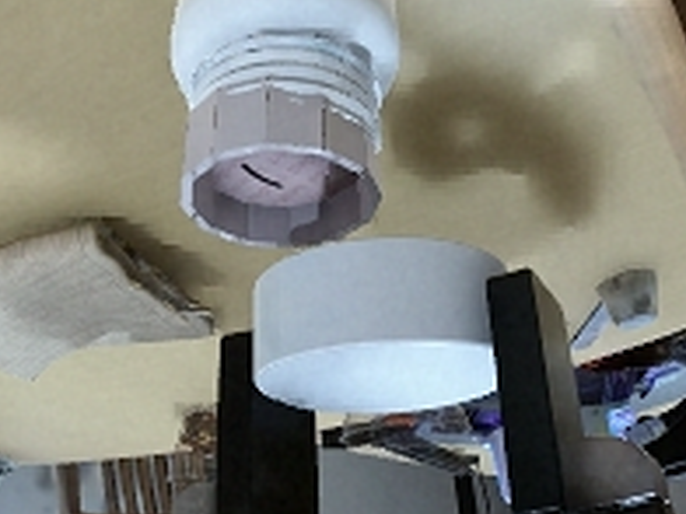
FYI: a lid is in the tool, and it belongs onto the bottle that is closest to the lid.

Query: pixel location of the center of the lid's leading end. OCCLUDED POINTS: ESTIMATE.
[382, 293]
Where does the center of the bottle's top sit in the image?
[280, 203]
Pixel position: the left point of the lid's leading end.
[254, 295]
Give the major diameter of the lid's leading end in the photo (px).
256
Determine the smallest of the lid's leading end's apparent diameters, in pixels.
98
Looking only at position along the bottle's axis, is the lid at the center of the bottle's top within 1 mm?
no
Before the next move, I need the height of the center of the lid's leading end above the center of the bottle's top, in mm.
19.4
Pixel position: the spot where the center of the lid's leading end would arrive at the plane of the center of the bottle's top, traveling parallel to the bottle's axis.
[373, 198]
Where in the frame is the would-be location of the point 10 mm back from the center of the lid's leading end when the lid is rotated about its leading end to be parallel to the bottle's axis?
[388, 346]
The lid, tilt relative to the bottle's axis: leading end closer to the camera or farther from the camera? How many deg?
1° closer
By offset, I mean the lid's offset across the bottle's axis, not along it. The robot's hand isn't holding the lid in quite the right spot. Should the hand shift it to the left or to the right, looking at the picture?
It should shift it to the left.
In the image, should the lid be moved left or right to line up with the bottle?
Left
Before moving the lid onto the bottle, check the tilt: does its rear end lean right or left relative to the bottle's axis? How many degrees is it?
1° left
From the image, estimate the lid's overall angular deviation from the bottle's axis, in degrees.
2
